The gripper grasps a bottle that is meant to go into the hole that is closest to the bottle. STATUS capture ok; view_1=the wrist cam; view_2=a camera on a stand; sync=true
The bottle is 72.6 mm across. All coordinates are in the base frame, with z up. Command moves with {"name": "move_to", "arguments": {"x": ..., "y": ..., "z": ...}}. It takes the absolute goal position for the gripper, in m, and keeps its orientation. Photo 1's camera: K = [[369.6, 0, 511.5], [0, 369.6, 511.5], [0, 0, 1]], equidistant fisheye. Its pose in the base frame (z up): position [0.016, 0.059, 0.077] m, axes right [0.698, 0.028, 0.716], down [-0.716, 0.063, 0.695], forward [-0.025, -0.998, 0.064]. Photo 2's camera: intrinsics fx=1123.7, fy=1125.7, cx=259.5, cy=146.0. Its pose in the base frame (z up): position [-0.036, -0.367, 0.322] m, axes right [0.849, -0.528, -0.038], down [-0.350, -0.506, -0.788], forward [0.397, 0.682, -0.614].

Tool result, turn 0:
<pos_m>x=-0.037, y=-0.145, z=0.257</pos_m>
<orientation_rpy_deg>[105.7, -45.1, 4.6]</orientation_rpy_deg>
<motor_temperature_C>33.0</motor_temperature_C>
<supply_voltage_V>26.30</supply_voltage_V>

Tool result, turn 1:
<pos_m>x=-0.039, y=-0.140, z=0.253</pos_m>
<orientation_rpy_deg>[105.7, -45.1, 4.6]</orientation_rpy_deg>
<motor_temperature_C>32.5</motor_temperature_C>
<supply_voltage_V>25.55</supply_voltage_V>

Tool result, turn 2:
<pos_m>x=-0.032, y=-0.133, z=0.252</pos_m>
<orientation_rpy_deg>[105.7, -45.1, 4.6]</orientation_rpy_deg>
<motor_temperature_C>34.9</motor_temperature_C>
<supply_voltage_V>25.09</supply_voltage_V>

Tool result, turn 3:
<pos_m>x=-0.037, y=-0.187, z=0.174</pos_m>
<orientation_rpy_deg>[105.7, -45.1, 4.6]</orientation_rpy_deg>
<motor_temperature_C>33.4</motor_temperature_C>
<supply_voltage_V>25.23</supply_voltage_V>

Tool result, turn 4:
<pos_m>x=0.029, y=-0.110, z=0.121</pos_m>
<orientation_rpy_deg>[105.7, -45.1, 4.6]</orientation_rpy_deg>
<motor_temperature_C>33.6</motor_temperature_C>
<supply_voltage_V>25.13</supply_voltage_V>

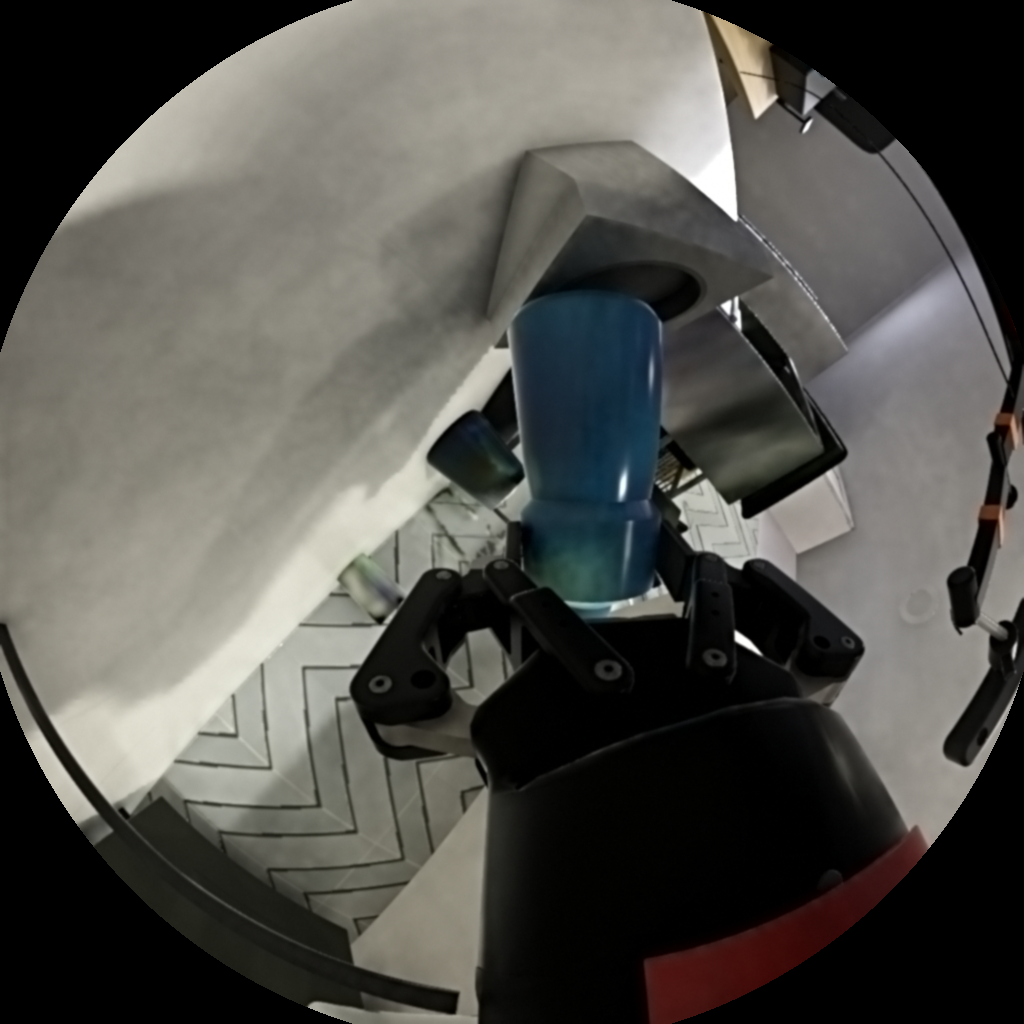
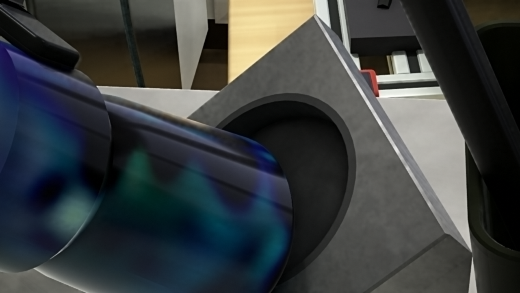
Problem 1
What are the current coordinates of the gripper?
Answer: x=0.029, y=-0.110, z=0.121

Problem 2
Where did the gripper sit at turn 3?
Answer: x=-0.037, y=-0.187, z=0.174

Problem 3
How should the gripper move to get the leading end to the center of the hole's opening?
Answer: {"name": "move_to", "arguments": {"x": 0.050, "y": -0.105, "z": 0.129}}

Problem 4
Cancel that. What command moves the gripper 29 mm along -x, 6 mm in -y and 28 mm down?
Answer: {"name": "move_to", "arguments": {"x": 0.000, "y": -0.116, "z": 0.093}}
